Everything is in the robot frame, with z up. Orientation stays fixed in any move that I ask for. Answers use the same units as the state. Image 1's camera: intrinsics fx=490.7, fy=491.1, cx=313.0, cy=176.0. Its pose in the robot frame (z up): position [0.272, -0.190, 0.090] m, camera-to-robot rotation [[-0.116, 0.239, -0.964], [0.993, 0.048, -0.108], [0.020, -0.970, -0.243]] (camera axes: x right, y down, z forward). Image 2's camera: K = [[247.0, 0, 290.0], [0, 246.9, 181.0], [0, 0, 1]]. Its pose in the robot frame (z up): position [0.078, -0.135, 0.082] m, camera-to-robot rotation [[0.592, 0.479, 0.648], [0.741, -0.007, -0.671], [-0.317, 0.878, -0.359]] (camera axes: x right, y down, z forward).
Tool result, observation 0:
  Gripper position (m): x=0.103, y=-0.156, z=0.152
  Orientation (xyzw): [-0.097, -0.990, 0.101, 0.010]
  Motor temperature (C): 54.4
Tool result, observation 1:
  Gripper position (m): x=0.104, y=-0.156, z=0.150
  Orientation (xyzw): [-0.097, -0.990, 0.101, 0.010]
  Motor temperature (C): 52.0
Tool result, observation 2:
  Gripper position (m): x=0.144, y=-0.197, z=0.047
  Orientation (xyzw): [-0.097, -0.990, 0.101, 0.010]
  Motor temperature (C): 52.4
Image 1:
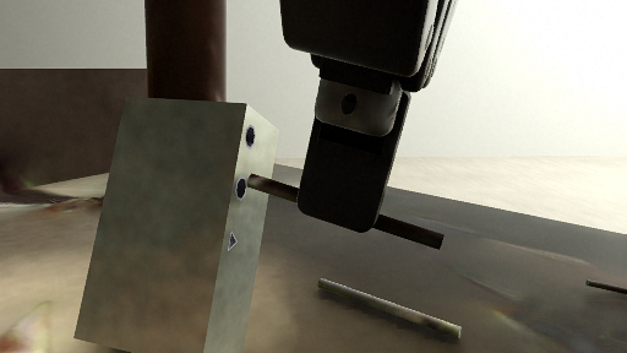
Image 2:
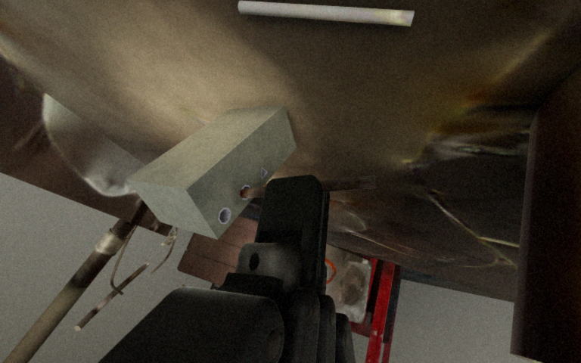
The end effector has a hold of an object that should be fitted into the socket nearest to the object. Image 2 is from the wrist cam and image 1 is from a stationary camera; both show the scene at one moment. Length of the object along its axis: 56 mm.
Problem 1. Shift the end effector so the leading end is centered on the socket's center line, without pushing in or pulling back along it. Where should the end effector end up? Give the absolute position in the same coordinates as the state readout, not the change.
x=0.147, y=-0.198, z=0.045
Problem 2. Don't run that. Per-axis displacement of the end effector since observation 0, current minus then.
x=0.041, y=-0.041, z=-0.105
